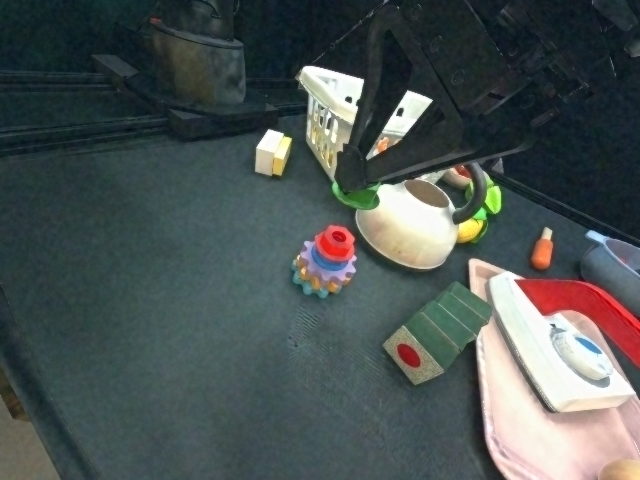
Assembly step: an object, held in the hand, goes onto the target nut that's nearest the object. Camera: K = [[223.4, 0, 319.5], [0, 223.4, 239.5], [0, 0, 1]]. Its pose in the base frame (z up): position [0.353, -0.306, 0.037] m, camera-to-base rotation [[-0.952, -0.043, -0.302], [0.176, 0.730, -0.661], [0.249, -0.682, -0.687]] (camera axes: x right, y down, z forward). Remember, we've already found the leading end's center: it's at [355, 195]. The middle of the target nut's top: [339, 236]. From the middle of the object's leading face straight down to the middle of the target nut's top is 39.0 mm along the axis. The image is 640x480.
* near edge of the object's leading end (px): [349, 207]
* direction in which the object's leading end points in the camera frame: [-0.26, 0.70, 0.66]
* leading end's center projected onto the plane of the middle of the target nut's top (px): [338, 234]
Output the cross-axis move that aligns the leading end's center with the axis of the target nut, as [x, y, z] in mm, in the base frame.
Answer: [-0.7, 1.6, 0.0]
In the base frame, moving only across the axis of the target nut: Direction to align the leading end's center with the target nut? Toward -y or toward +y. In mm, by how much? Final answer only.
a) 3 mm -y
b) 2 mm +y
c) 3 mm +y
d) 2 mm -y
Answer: b
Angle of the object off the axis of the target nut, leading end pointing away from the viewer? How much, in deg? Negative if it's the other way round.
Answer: -2
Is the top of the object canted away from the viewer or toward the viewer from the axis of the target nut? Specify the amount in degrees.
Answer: 2° away
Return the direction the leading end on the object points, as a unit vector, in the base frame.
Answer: [0.02, 0.03, -1.00]
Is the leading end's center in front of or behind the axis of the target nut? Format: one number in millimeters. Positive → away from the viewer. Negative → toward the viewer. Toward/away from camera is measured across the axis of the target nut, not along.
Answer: 1
